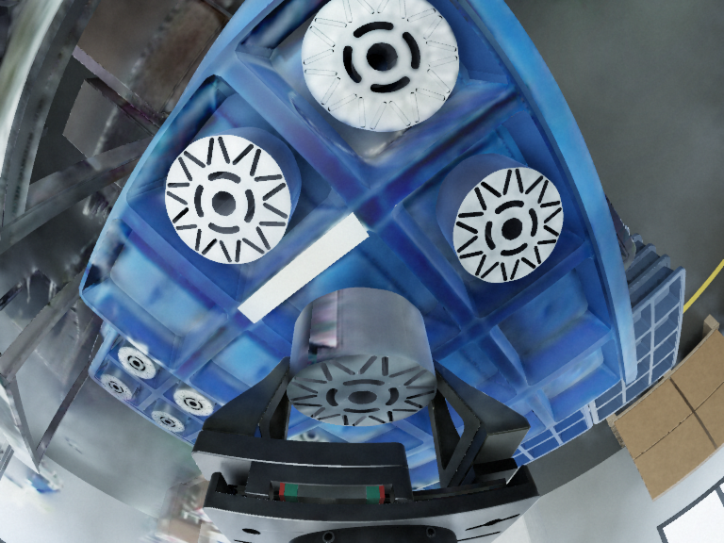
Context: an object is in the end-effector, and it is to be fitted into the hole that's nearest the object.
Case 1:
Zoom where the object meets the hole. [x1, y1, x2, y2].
[160, 70, 580, 490]
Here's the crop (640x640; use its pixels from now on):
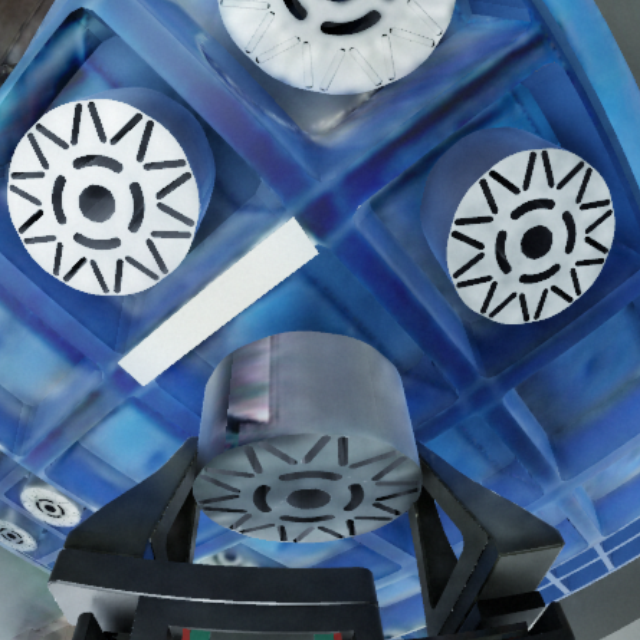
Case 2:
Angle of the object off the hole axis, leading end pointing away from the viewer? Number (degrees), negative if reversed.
-8
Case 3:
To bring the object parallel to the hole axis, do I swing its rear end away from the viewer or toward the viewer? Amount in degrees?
8° toward
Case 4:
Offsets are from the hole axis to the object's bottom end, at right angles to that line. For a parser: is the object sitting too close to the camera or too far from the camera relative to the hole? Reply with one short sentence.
It is too close to the camera.
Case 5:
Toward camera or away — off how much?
20 mm toward the camera.
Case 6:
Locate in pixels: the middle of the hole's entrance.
(312, 391)
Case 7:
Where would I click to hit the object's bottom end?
(304, 404)
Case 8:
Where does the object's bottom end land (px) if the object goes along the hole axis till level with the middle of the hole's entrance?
(302, 357)
